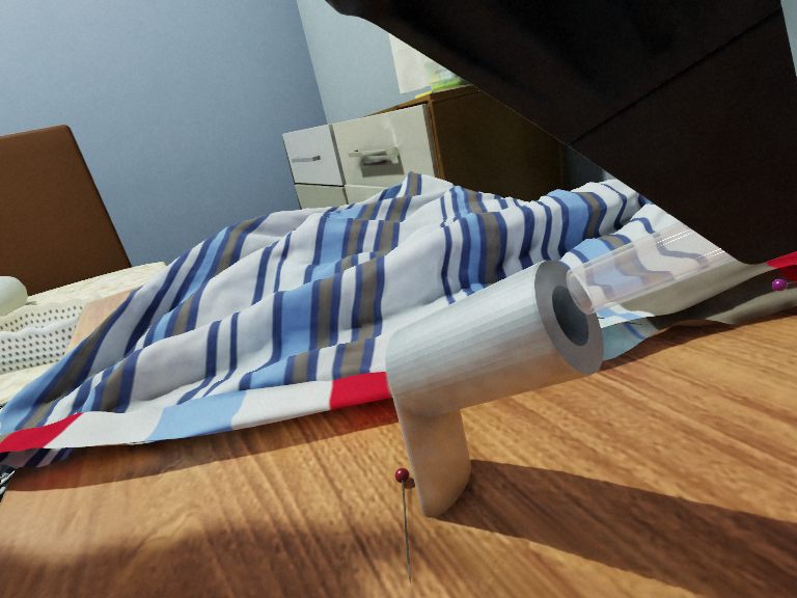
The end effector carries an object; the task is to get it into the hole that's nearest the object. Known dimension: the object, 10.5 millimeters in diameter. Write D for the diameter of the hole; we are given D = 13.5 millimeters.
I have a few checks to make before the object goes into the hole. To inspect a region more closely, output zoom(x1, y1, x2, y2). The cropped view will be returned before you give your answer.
zoom(540, 200, 760, 420)
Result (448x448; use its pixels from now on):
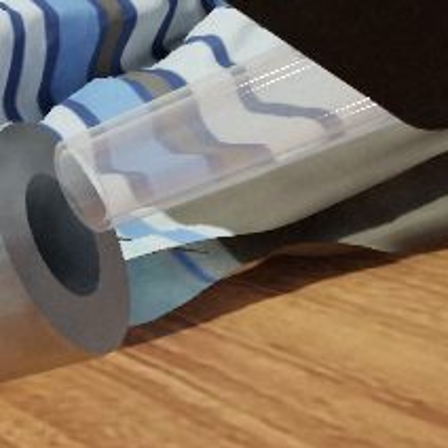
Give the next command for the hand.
Shift the object 4.0 mm toward the bottom of the picture and 3.8 mm nearer to the camera. Then push it straight in.
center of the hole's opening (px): x=63, y=233
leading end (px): x=82, y=185
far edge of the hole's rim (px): x=89, y=223
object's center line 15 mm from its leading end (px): x=226, y=128
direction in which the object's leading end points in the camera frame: [-0.65, 0.36, 0.67]
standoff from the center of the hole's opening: 2.3 mm
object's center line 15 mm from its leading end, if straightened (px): x=226, y=129
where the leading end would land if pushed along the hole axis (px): x=63, y=193
